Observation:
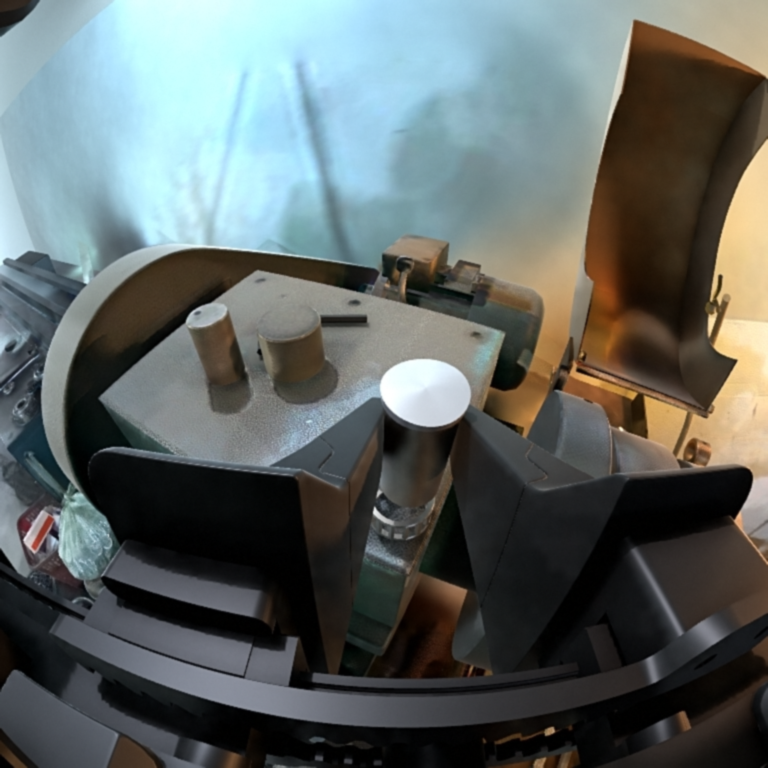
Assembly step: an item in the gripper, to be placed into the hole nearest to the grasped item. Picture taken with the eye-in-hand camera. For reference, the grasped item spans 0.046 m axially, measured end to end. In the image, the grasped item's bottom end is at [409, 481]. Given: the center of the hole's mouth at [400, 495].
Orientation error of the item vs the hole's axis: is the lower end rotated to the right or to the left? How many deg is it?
Left, 1.3 degrees
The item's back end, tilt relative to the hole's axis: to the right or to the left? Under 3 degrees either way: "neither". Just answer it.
neither
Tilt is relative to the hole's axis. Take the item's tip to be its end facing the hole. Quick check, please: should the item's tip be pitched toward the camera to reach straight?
Yes
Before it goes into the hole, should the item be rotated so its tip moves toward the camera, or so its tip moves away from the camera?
It should be rotated so its tip moves toward the camera.
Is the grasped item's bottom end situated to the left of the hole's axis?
No
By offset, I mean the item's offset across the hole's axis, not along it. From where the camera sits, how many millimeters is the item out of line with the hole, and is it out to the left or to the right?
3 mm, to the right
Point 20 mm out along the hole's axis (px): [403, 465]
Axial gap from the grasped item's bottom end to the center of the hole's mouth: 11 mm
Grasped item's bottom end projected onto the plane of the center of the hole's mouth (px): [407, 496]
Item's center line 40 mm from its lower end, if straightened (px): [420, 399]
